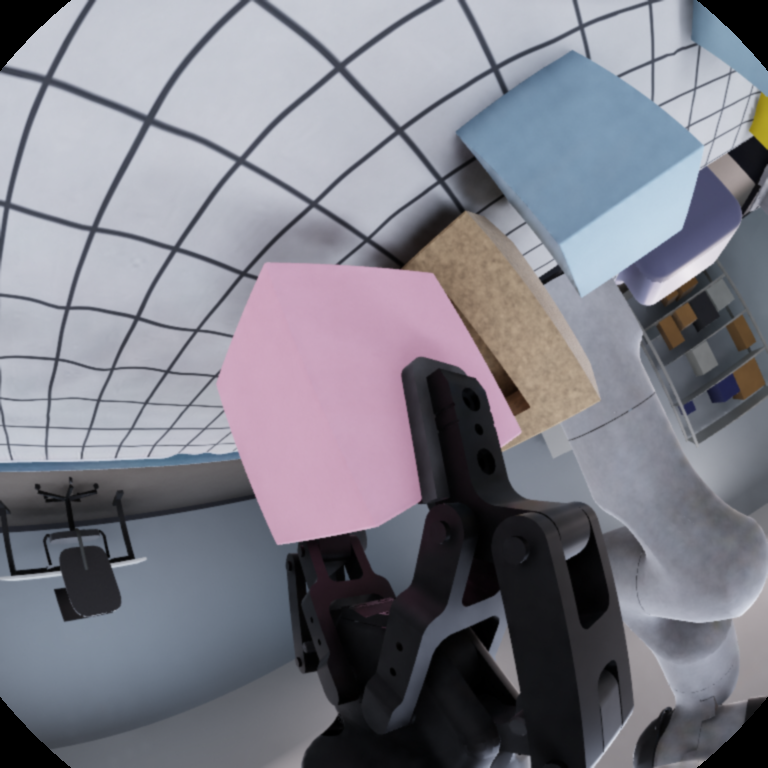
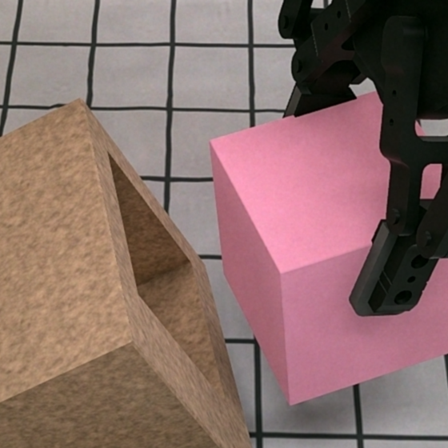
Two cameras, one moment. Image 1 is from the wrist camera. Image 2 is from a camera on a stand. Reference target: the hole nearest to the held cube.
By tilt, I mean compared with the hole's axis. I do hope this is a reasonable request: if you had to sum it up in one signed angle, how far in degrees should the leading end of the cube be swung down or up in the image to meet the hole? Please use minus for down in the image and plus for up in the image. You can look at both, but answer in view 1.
+8°

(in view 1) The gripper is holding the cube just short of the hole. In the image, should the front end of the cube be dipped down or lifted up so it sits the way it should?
up

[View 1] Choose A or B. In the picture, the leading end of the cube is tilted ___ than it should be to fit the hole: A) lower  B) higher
A

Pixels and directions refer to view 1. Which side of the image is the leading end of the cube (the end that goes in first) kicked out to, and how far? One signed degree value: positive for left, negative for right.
-20°

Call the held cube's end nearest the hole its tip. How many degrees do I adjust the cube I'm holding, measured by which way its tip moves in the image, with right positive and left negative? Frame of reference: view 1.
-20°

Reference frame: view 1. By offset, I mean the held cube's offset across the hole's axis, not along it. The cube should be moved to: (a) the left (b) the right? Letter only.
a

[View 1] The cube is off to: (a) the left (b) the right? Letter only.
b

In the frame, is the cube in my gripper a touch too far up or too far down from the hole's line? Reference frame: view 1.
up

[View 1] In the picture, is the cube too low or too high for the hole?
It's too high in the picture.
